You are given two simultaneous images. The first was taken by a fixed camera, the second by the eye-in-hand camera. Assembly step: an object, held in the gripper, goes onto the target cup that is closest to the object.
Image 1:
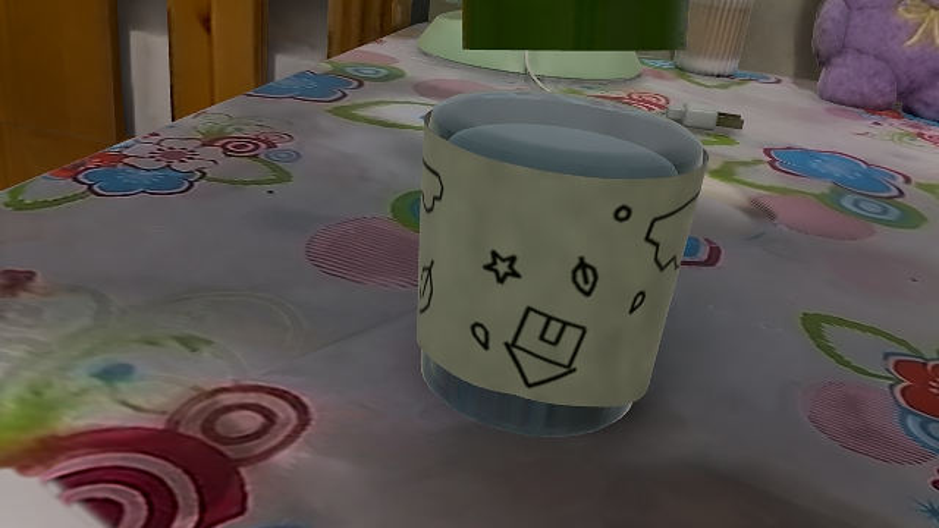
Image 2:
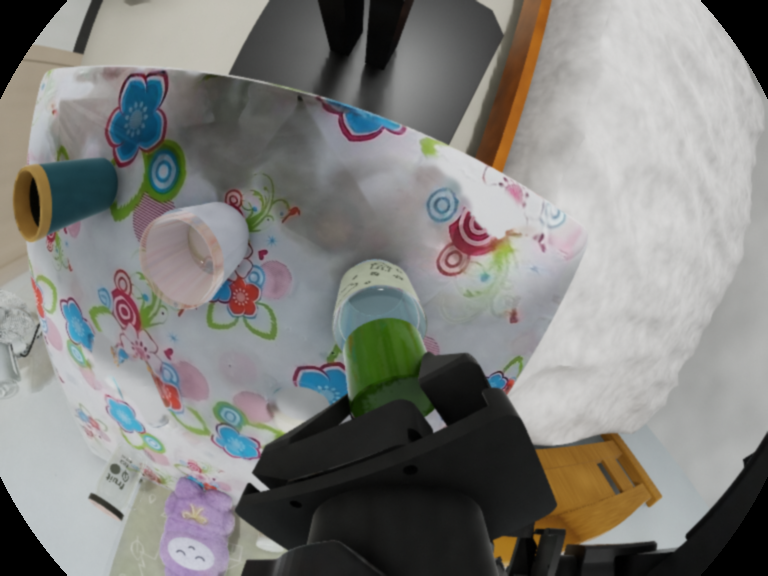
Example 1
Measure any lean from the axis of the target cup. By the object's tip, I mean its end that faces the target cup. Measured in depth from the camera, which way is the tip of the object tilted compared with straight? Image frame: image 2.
Toward the camera

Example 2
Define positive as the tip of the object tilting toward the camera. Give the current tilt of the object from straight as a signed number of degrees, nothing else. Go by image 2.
10

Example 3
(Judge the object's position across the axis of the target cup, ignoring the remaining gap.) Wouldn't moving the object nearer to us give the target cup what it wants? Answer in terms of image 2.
Yes

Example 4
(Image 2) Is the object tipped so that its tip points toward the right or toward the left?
Its tip points toward the left.

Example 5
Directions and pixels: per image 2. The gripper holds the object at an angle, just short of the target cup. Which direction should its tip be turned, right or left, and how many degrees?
Right, 4 degrees

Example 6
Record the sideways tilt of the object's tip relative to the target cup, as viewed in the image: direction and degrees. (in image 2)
Left, 4°
